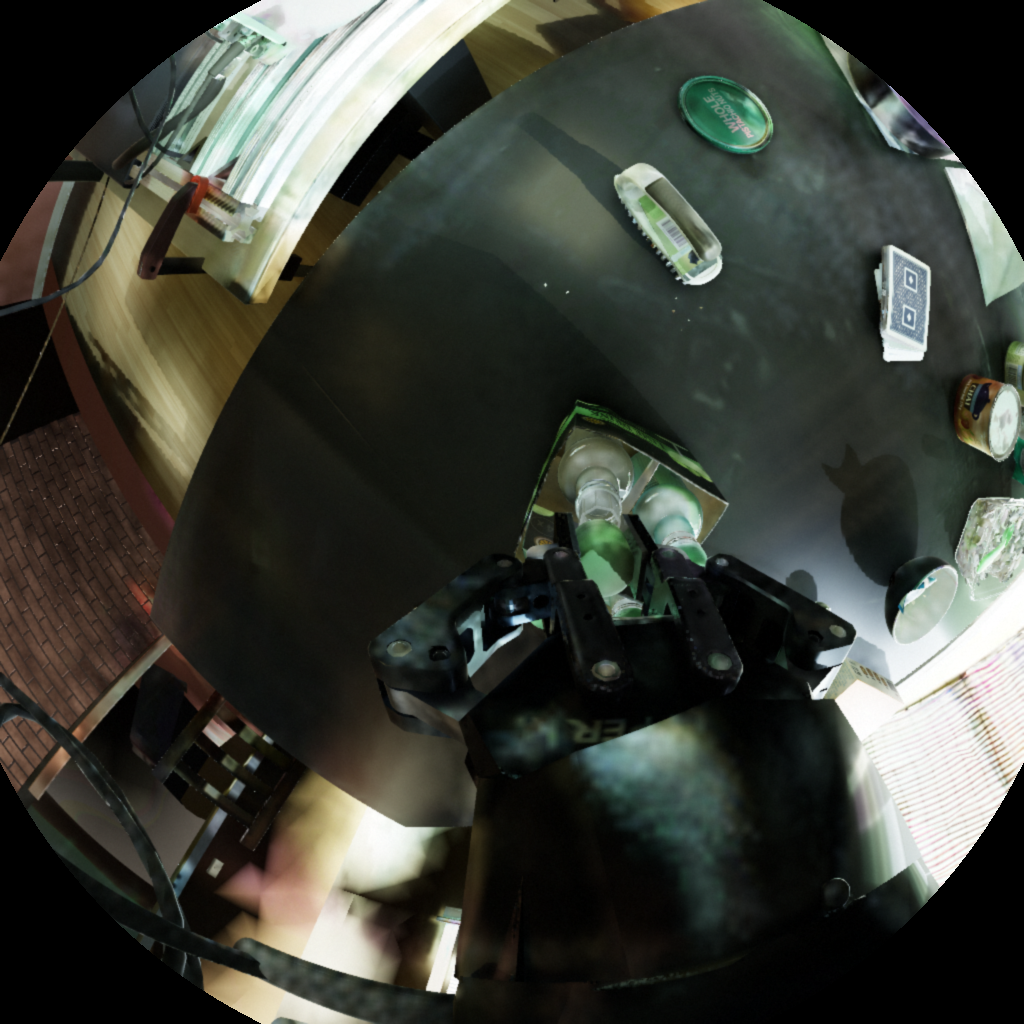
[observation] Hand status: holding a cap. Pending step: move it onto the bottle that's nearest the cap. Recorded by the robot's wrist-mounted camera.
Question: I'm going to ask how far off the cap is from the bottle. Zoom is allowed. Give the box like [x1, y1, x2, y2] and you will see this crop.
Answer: [530, 510, 640, 620]
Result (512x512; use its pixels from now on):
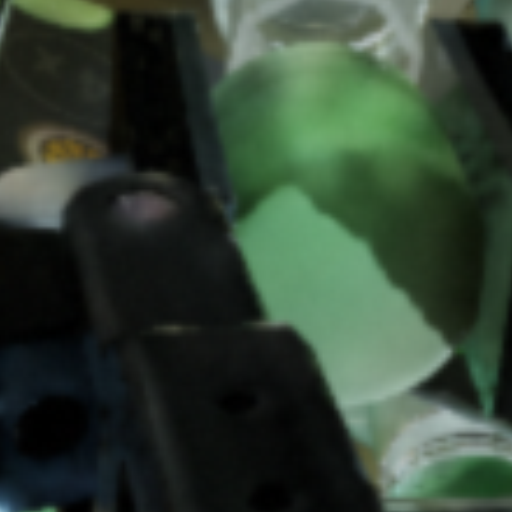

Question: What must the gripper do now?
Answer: Swing the cap's rear end 7° to the left and 3° away from the viewer, pivoting on its leading end. Shift the cap 2 mm to the right. Then guide it straight on.

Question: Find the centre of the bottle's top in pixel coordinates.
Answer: [324, 70]

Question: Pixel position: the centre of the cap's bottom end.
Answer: [310, 164]

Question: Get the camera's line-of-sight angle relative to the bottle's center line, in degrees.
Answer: 28

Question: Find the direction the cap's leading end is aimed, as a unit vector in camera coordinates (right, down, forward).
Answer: [0.05, -0.37, 0.93]

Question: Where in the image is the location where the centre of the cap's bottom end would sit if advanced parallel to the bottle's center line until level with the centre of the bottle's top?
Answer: [306, 74]
